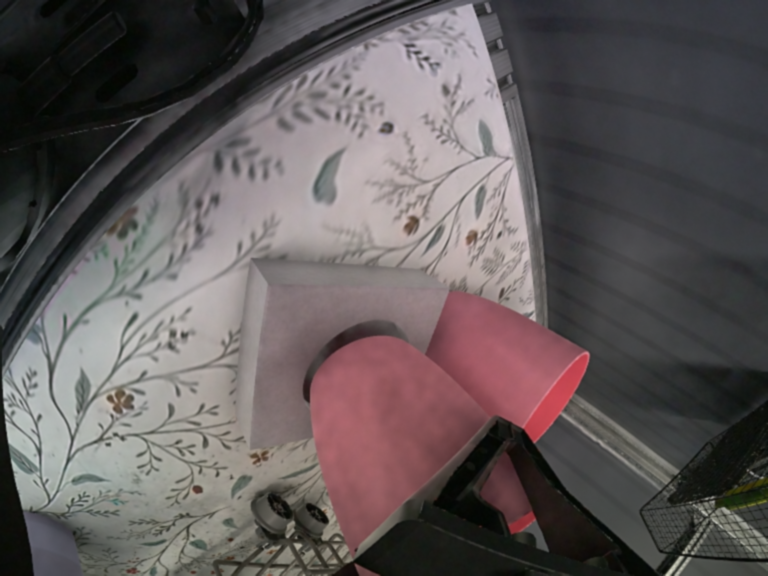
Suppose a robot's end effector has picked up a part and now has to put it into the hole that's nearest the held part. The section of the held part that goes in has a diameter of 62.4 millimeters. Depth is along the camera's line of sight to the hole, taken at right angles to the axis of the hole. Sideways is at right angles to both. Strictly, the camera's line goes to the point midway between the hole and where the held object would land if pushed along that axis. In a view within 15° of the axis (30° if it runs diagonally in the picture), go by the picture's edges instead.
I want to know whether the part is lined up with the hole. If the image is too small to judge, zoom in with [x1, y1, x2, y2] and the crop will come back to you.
[260, 260, 520, 520]
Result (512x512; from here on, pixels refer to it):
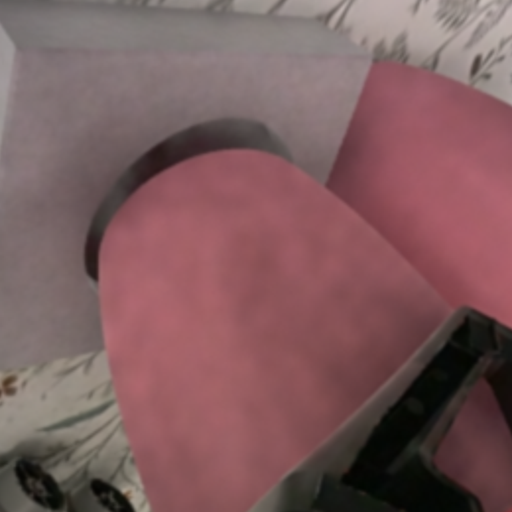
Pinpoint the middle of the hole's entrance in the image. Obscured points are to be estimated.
(196, 223)
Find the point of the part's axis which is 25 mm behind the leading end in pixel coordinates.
(242, 300)
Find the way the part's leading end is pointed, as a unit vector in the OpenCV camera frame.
[-0.41, -0.50, 0.77]
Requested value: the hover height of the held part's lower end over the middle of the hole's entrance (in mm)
4.6
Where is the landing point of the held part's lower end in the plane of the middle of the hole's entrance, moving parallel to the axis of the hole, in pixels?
(194, 220)
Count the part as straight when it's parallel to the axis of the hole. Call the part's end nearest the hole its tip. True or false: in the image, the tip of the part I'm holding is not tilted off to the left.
True
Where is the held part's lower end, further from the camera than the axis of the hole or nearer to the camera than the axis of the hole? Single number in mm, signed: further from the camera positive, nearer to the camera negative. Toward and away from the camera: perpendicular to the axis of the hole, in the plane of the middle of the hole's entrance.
-1.8
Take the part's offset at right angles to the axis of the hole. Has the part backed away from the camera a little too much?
No
